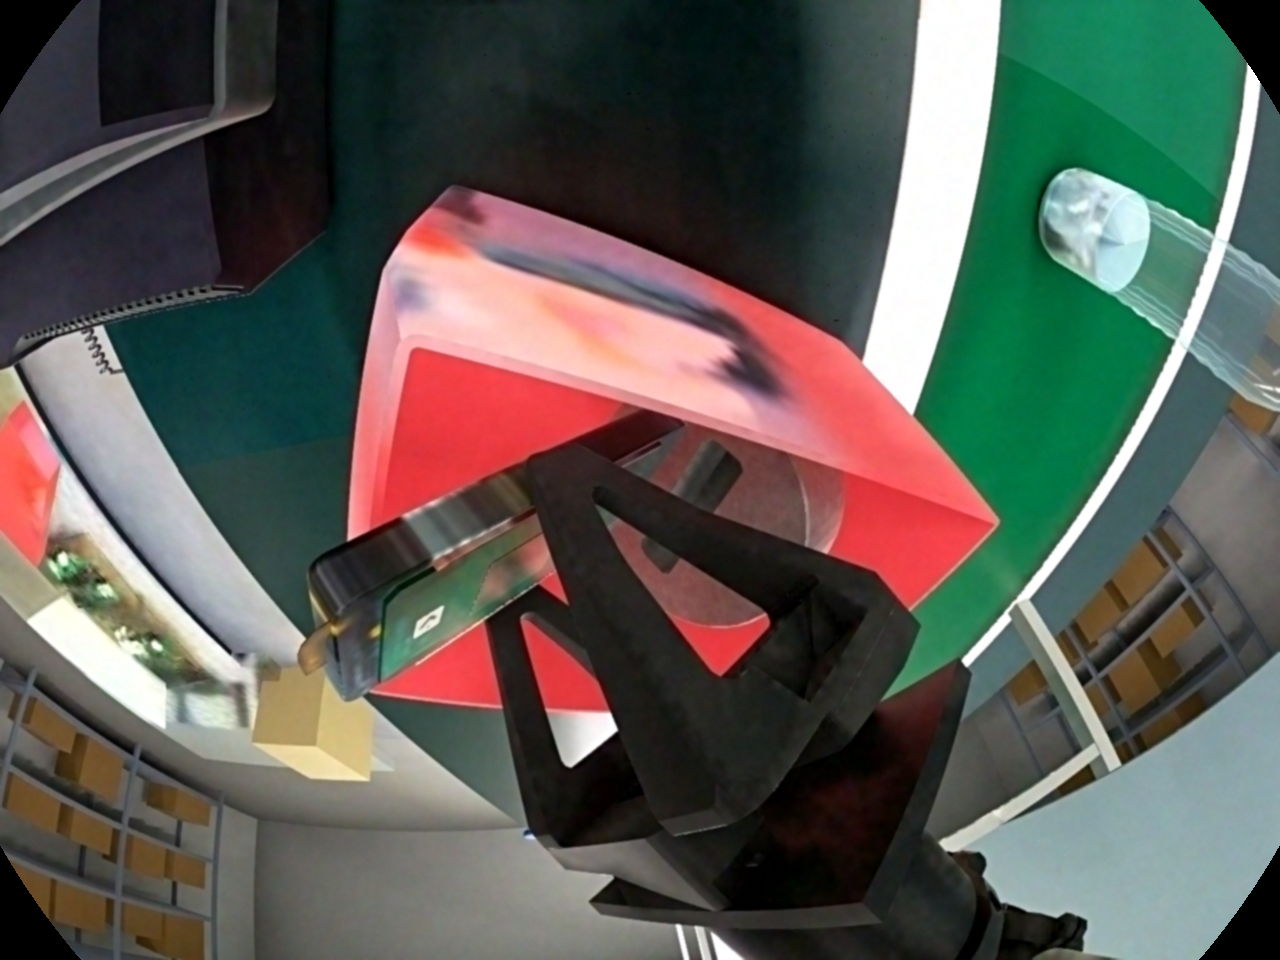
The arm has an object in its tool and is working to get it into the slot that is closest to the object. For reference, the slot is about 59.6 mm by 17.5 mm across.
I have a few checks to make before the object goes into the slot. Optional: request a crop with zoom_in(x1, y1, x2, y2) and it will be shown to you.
zoom_in(40, 30, 790, 780)
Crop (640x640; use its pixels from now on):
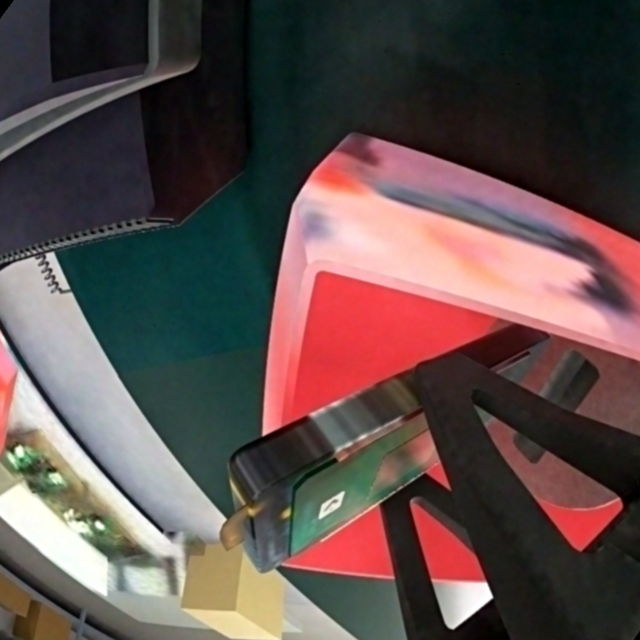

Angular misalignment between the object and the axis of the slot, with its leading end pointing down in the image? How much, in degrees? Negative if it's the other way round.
-7.3

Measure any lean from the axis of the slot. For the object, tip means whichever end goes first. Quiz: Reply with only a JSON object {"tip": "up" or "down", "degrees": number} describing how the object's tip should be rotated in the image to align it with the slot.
{"tip": "down", "degrees": 7.3}

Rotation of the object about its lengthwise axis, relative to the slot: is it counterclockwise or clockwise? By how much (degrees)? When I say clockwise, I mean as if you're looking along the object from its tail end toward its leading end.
clockwise, 5.6°

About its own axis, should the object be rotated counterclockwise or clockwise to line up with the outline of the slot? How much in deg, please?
counterclockwise, 5.6°

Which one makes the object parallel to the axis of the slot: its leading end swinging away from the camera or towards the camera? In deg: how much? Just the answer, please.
towards, 0.8°

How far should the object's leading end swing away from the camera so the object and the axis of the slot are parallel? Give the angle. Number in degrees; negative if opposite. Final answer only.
-0.8

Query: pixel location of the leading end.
[511, 373]

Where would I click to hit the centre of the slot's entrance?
[551, 410]

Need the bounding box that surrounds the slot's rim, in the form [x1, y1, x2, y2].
[509, 344, 602, 467]

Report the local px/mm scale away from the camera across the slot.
1.8

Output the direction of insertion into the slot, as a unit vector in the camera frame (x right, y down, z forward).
[0.63, -0.23, 0.74]

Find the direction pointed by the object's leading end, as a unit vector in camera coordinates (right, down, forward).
[0.57, -0.34, 0.75]

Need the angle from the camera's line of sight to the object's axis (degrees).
40.9°

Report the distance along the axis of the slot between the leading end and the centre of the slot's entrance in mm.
18.9 mm

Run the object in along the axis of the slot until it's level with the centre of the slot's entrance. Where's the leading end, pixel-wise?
[539, 364]
